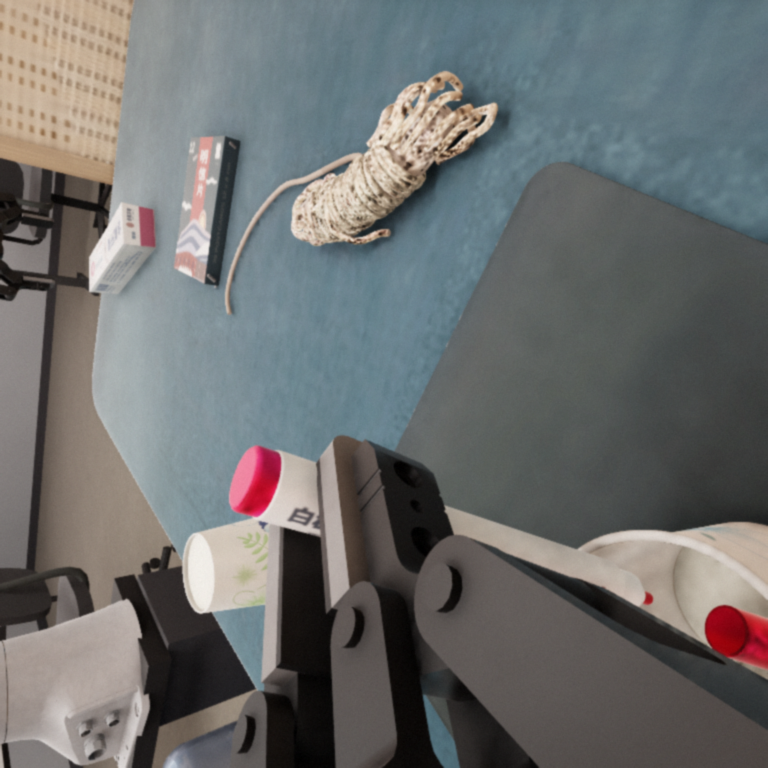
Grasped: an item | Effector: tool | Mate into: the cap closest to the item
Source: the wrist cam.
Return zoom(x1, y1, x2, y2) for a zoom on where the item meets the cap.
zoom(538, 480, 768, 710)
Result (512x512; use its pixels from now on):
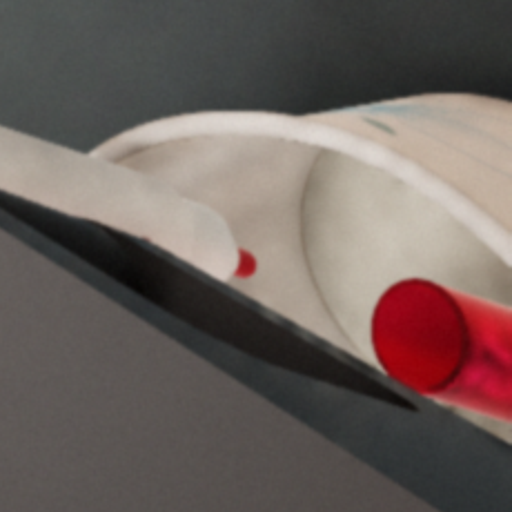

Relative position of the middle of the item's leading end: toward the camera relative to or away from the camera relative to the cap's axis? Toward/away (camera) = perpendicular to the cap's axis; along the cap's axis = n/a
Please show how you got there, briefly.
Leading end at (247, 264), cap at (417, 334)
Gap along the axis ≈ 29.4 mm
Pushed straight in, it lands at (408, 317)
Its miss has a component of 11.2 px away from the camera
Scale that way ≈ 6.48 px/mm
Offset = 11.2 / 6.48 = 1.7 mm
So: away

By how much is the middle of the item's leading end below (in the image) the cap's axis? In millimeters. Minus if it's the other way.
-1.9

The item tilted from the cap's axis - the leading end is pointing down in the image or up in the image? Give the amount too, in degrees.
up, 1 deg

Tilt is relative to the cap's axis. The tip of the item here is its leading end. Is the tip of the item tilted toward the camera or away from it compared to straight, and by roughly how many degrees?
Away from the camera, 15°
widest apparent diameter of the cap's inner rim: 103 px
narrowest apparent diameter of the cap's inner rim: 84 px
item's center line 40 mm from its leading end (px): (64, 209)
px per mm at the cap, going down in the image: 7.2
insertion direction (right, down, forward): [0.91, 0.35, 0.22]
